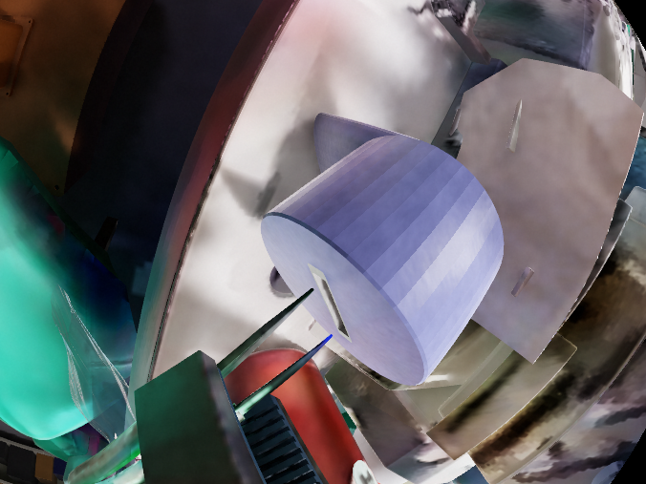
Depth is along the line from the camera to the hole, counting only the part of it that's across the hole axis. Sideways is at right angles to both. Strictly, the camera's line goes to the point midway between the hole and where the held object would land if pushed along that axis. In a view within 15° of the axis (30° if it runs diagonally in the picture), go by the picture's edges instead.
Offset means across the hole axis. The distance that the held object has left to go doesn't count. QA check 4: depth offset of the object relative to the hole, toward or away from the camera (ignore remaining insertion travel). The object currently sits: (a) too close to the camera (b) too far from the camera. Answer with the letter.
b
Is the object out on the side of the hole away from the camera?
Yes
